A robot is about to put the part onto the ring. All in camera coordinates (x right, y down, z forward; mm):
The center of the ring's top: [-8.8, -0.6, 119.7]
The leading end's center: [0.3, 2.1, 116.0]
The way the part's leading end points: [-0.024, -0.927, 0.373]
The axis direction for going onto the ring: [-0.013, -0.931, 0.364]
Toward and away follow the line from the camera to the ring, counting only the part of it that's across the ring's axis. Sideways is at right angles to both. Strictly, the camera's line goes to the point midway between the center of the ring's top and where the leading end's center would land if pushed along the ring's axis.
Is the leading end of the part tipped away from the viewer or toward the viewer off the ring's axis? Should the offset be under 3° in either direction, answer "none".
none

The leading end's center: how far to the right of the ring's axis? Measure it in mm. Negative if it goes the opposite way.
9.0

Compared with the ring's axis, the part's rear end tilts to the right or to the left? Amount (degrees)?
Right, 1°

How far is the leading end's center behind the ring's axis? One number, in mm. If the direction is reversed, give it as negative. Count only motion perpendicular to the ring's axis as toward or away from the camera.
-2.8
